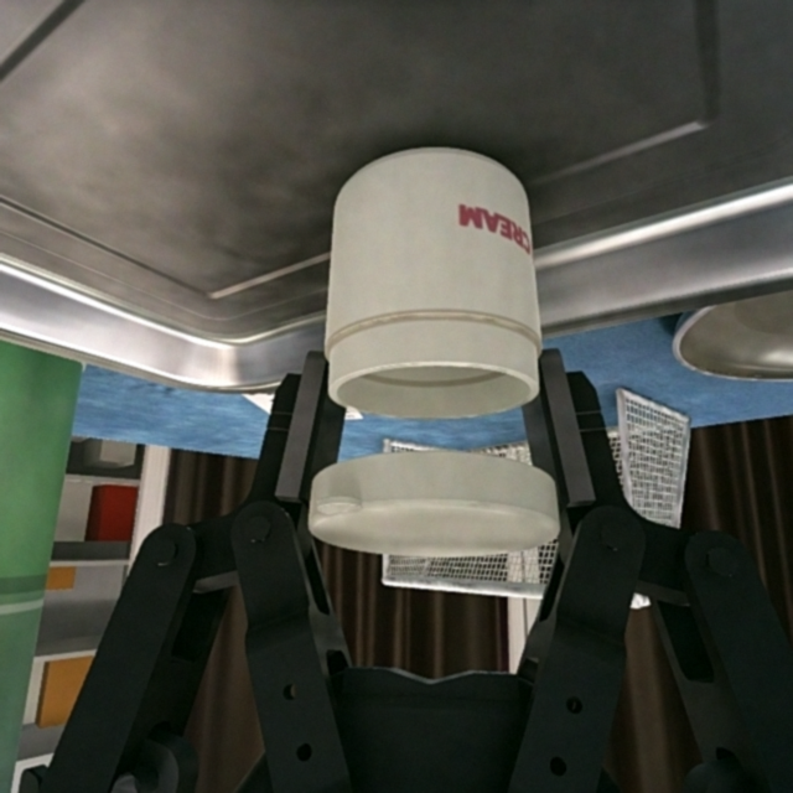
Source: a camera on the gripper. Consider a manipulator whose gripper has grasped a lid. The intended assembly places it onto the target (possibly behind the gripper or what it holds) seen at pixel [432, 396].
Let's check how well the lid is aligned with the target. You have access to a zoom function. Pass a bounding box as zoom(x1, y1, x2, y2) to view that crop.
zoom(260, 280, 600, 620)
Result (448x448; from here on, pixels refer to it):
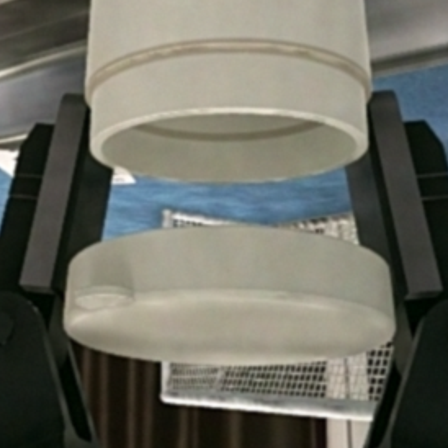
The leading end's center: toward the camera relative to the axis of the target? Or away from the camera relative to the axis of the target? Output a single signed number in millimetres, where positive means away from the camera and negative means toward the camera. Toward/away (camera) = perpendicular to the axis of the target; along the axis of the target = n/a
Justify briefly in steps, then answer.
Leading end at [226, 277], target at [227, 153]
Gap along the axis ≈ 19.5 mm
Pushed straight on, it lands at [225, 166]
Its miss has a component of 12.3 px away from the camera
Scale that way ≈ 1.5 px/mm
Offset = 12.3 / 1.5 = 8.2 mm
Final answer: 8.2
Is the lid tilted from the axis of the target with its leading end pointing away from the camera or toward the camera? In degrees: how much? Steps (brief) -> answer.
If it were straight, the lid would be seen about 85° from end-on
It's seen about 74° from end-on
Its tail end leans 85 - 74 = 11° toward the camera, so its leading end points away from the camera
Final answer: 11° away
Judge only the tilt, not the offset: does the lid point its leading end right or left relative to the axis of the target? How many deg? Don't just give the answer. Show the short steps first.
Leading end at [226, 277]
10 mm back along its center line: [226, 337]
If it were straight, that would be at [227, 338]
The difference has a component of 0.7 px left
At about 6.09 px/mm, that's 0.7 / 6.09 = 0.1 mm
Its tail end leans asin(0.1 / 10) = 1° that way, so its leading end points right
Final answer: 1° right
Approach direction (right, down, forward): [0.01, -0.96, 0.27]
